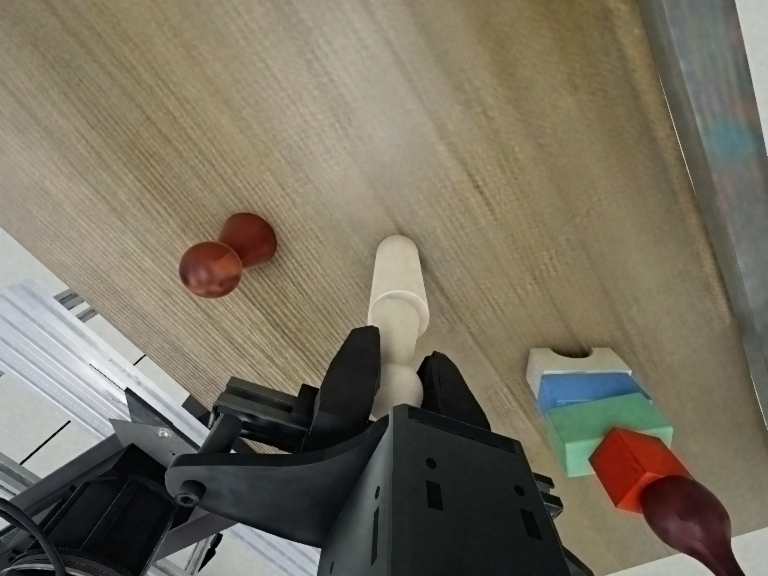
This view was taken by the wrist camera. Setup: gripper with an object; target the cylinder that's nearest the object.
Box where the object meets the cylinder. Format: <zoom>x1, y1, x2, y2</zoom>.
<zoom>280, 230, 480, 430</zoom>
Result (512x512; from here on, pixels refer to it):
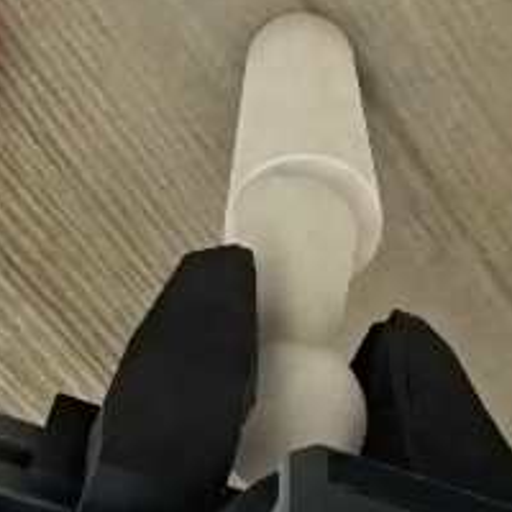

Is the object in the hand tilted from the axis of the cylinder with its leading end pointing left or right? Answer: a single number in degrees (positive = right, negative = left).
0

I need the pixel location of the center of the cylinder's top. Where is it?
(303, 229)

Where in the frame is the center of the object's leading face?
(290, 231)

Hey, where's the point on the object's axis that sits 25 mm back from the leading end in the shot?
(290, 312)

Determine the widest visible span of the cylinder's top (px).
157

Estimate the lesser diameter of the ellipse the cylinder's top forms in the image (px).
136

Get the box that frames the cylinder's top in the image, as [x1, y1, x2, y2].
[225, 158, 382, 295]

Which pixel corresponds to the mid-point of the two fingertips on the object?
(288, 339)

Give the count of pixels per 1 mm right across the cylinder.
5.4

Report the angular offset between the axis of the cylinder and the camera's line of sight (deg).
30

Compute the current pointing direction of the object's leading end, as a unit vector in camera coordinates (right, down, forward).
[0.03, -0.43, 0.90]

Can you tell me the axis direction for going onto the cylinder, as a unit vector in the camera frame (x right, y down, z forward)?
[0.03, -0.42, 0.91]

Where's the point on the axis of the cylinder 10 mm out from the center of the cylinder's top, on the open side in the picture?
(304, 257)

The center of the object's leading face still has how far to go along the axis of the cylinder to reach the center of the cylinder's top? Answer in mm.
1.4 mm

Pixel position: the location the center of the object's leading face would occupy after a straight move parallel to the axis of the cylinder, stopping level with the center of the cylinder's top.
(290, 228)
